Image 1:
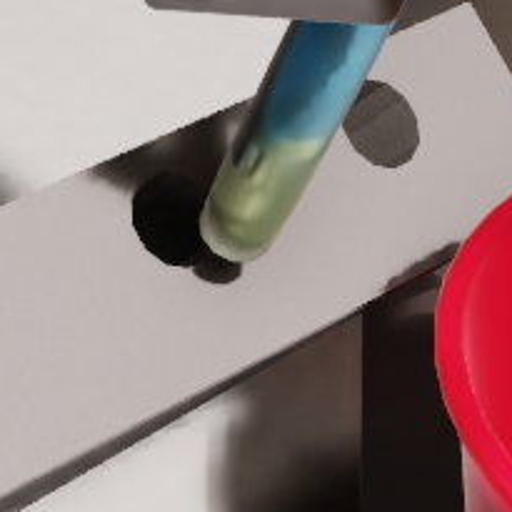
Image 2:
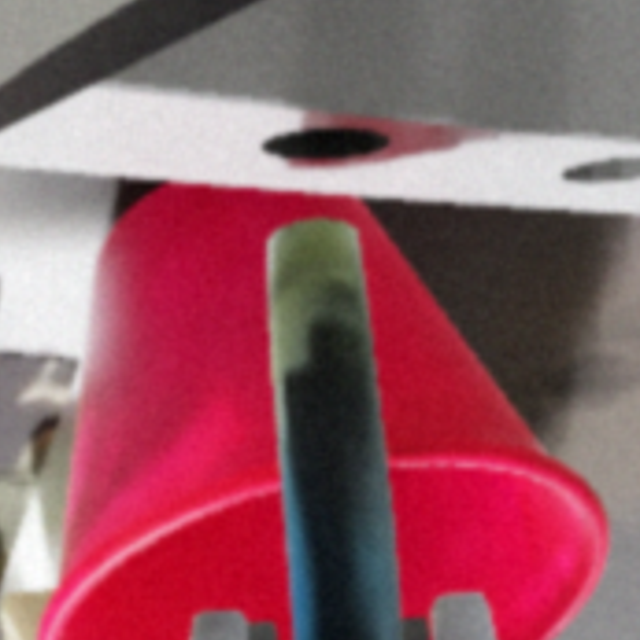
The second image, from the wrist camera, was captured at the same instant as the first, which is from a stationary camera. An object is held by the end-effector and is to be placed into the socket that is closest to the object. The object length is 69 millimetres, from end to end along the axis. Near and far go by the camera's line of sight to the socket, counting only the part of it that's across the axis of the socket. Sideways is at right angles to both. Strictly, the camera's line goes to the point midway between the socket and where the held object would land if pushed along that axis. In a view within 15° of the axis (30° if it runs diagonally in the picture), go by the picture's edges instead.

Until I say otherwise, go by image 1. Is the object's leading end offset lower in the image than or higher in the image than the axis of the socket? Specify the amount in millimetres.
Lower, 5.4 mm
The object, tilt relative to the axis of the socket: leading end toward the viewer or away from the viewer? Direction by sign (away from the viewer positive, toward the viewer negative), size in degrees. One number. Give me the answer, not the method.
2
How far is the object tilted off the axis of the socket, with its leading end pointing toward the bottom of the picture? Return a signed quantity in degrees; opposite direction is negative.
17
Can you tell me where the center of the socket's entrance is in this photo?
(175, 219)
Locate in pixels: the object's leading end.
(235, 229)
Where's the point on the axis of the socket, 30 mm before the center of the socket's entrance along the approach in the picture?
(302, 125)
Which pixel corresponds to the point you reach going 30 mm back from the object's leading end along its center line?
(314, 77)
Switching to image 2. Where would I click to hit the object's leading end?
(312, 240)
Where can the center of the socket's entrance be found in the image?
(325, 144)
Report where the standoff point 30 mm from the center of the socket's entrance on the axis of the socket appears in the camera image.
(334, 451)
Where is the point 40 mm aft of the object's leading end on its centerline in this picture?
(349, 634)
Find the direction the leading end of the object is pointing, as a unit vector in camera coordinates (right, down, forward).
[-0.07, -0.80, 0.59]
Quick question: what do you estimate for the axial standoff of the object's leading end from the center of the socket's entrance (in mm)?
8.6 mm
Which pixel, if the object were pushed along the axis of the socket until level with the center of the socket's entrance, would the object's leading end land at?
(310, 157)
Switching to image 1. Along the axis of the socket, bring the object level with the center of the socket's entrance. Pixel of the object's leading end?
(201, 252)
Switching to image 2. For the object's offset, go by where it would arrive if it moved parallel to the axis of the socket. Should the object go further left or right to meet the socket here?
right
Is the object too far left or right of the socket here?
left
